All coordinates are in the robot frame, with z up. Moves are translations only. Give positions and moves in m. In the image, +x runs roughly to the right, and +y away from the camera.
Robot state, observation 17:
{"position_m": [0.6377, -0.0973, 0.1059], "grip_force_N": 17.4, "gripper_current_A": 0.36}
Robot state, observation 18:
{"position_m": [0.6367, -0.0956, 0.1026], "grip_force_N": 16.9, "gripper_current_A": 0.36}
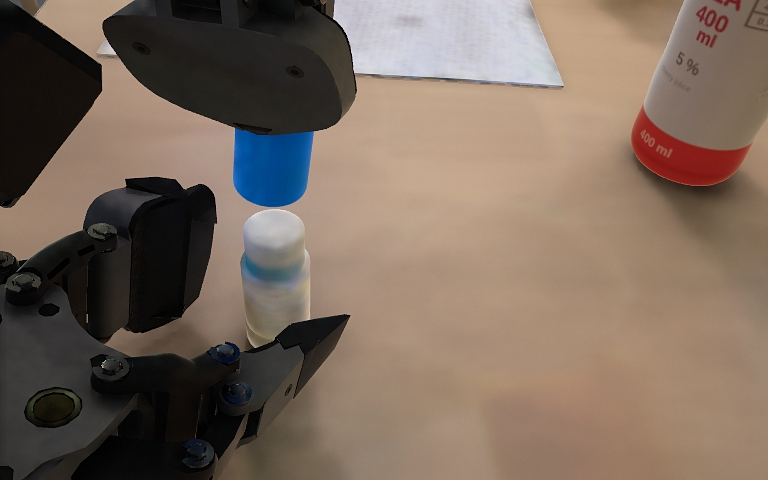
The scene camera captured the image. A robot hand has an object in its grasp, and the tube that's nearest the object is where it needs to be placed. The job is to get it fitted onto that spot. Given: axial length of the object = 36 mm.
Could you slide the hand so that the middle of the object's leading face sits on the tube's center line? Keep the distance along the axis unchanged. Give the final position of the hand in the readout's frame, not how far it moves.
[0.6372, -0.0959, 0.1026]
